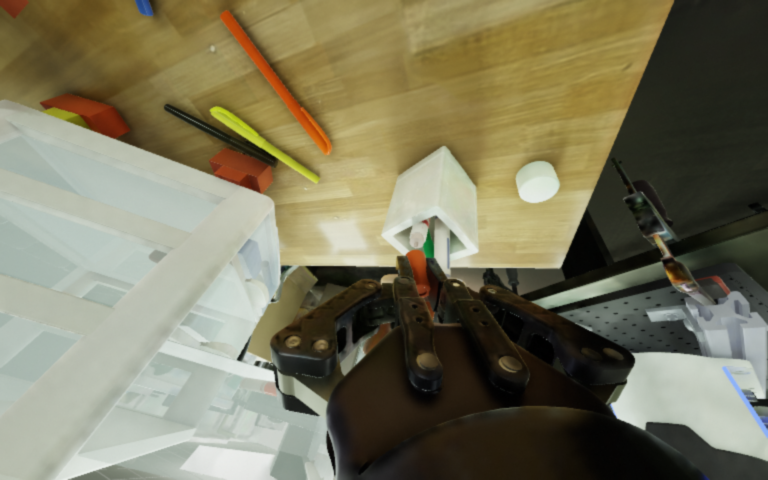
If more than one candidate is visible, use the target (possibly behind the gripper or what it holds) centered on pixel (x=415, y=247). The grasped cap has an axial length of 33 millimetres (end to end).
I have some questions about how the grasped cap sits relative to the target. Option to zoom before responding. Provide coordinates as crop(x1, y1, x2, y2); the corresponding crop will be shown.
crop(380, 210, 480, 310)
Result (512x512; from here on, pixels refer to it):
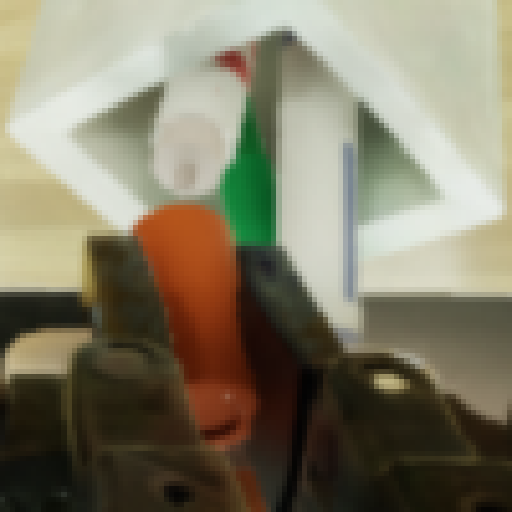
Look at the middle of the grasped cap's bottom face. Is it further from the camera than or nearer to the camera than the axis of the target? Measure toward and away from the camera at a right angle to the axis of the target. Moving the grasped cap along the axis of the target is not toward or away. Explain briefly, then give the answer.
Leading end at [179, 242], target at [181, 192]
Gap along the axis ≈ 16.8 mm
Pushed straight on, it lands at [193, 157]
Its miss has a component of 36.5 px nearer to the camera
Scale that way ≈ 3.92 px/mm
Offset = 36.5 / 3.92 = 9.3 mm
Answer: Nearer
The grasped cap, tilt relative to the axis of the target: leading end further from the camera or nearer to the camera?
Further
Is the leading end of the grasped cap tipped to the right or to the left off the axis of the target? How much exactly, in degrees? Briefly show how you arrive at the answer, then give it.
Leading end at [179, 242]
30 mm back along its center line: [205, 399]
If it were straight, that would be at [149, 423]
The difference has a component of 50.4 px to the right
At about 7.75 px/mm, that's 50.4 / 7.75 = 6.5 mm
Its tail end leans asin(6.5 / 30) = 13° that way, so its leading end points to the left
Answer: 13° left
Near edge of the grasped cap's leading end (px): [183, 202]
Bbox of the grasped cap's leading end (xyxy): [126, 202, 232, 281]
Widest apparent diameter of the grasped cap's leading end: 108 px
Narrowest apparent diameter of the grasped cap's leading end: 79 px
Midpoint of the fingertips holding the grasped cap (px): [181, 300]
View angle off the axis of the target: 52°
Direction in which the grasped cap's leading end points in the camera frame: [-0.01, -0.61, 0.79]
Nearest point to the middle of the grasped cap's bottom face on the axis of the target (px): [167, 276]
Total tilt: 18°
